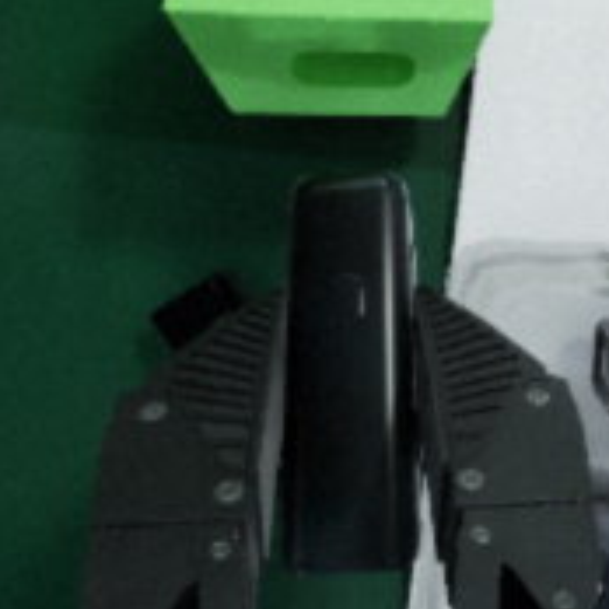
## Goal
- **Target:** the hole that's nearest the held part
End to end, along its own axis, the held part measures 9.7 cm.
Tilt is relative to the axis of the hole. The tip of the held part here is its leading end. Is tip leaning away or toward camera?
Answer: away
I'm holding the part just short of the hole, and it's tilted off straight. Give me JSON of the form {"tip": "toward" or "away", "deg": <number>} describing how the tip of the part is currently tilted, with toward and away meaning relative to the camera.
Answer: {"tip": "away", "deg": 15.0}
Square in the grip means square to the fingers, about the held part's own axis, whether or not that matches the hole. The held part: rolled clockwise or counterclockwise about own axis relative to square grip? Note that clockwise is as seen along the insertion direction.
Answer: Counterclockwise
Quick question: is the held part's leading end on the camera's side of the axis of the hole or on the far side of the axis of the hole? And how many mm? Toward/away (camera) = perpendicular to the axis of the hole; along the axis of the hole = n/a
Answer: Unclear from this view: probably between 5.0 mm to the camera's side and 9.0 mm to the far side. I'd look again from closer, or from another side.
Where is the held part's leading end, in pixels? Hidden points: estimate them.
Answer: (353, 189)
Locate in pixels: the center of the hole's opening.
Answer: (353, 71)
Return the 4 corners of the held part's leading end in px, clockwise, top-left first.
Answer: (293, 171), (398, 165), (405, 204), (313, 209)
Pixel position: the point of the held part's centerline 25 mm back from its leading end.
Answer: (353, 274)
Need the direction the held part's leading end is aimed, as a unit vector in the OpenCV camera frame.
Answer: [-0.05, -0.93, 0.35]
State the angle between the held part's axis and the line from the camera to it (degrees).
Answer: 66.9
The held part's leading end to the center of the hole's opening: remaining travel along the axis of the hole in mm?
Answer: 34.2 mm
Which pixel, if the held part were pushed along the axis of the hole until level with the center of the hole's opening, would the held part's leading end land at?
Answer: (353, 71)
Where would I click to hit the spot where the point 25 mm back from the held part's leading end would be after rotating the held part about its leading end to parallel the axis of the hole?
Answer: (353, 277)
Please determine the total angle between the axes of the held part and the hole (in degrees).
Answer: 15.0
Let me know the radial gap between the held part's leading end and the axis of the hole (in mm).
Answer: 0.2
